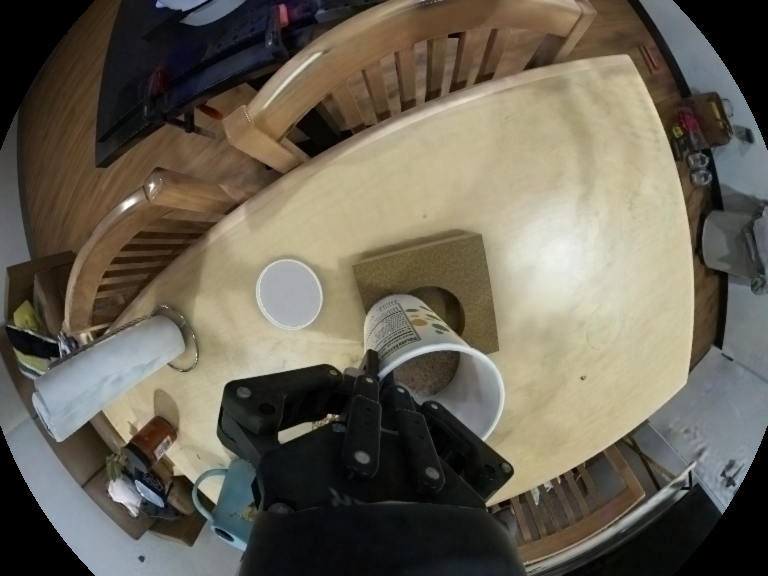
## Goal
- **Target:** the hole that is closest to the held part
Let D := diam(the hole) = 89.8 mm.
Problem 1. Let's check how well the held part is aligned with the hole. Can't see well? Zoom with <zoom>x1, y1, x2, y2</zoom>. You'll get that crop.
<zoom>280, 250, 500, 470</zoom>
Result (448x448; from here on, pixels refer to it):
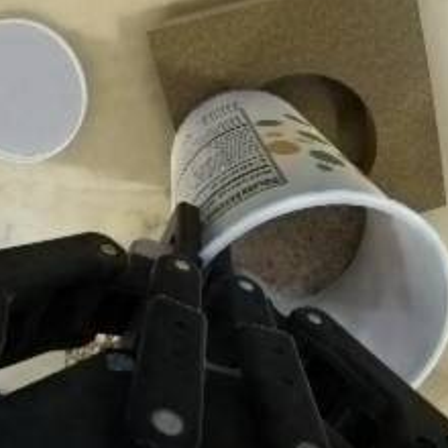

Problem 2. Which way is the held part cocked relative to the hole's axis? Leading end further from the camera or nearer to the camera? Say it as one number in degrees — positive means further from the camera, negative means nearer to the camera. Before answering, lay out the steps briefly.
If it were straight, the held part would be seen about 23° from end-on
It's seen about 19° from end-on
Its tail end leans 23 - 19 = 4° nearer to the camera, so its leading end points further from the camera
=> 4

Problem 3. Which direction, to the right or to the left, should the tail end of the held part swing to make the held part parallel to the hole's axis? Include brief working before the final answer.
Leading end at (244, 162)
50 mm back along its center line: (257, 192)
If it were straight, that would be at (244, 202)
The difference has a component of 13.6 px to the right
At about 2.06 px/mm, that's 13.6 / 2.06 = 6.6 mm
Its tail end leans asin(6.6 / 50) = 8° that way, so its leading end points to the left
=> Left

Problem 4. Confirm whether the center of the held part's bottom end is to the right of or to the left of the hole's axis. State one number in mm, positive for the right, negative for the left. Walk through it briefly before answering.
Leading end at (244, 162), hole at (303, 148)
Gap along the axis ≈ 7.2 mm
Pushed straight in, it lands at (244, 157)
Its miss has a component of 59.7 px to the left
Scale that way ≈ 1.73 px/mm
Offset = 59.7 / 1.73 = 34.5 mm
=> -34.5

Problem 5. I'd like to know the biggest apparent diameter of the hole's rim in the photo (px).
151

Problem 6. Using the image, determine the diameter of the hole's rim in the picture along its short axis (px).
142

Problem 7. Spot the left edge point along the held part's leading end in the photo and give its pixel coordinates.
(170, 175)

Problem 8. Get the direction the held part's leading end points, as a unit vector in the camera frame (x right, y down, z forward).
[-0.07, -0.15, 0.99]

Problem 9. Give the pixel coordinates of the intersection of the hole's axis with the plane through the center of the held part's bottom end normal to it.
(304, 153)
